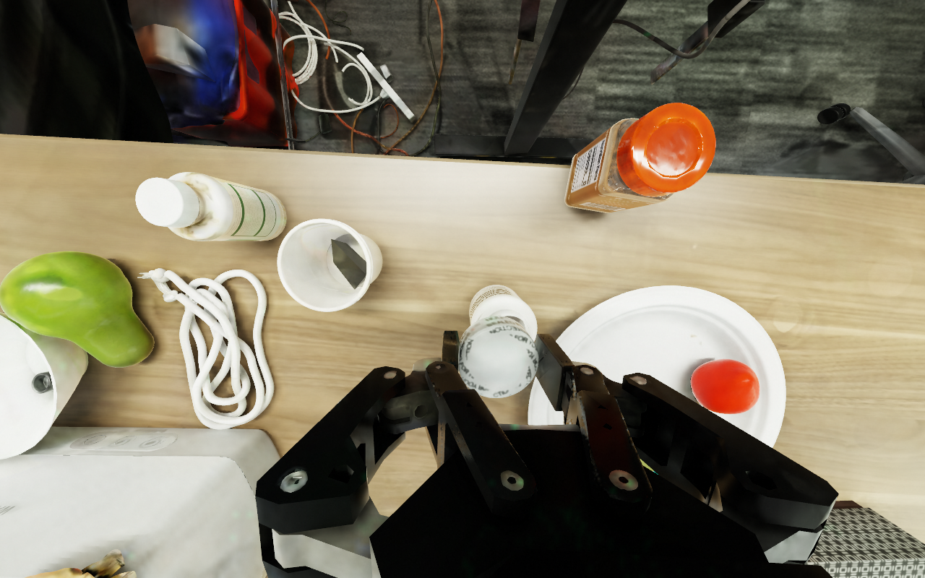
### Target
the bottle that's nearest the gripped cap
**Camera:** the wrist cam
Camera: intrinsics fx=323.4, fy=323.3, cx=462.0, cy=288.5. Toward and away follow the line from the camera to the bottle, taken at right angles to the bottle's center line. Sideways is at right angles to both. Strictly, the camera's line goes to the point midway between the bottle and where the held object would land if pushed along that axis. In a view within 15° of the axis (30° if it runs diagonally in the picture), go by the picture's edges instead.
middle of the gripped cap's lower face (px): (494, 349)
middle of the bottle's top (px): (508, 337)
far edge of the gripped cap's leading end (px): (505, 378)
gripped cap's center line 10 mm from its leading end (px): (497, 357)
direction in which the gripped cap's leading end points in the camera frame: [-0.07, -0.27, 0.96]
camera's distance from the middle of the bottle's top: 20.8 cm
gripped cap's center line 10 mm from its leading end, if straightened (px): (496, 355)
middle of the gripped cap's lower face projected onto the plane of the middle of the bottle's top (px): (489, 332)
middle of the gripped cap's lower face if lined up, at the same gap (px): (516, 354)
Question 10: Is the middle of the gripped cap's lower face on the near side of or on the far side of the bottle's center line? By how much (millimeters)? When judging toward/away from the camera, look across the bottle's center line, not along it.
near side, 7.2 mm
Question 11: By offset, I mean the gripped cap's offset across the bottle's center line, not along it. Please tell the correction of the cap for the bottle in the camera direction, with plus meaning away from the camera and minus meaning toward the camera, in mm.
+7.2 mm
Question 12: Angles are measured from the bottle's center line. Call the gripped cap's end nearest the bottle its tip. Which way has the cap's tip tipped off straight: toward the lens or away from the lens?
Toward the lens, by 8°.
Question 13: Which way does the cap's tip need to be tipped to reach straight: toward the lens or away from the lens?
Away from the lens, by 8°.
